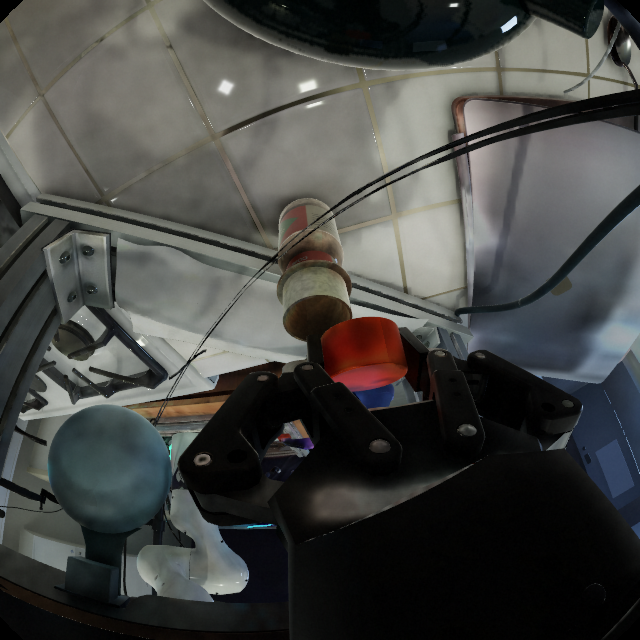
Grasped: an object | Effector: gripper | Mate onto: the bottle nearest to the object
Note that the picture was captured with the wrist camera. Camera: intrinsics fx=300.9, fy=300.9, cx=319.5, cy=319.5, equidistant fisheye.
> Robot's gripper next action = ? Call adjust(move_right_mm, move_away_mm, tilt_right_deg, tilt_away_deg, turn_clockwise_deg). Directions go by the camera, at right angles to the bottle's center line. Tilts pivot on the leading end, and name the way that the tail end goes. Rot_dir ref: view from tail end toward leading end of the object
adjust(-20.8, -8.7, 1, -13, 0)

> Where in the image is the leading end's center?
[359, 336]

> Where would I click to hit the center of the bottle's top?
[317, 320]

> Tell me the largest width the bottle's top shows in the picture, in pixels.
70 px

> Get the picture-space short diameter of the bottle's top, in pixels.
47 px

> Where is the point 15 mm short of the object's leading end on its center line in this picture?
[364, 362]

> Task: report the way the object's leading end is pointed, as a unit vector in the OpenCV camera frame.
[-0.11, -0.86, 0.50]

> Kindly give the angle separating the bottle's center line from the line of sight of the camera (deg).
48°

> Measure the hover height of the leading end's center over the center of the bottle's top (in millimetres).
8.7 mm

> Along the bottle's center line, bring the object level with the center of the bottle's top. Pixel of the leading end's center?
[356, 324]
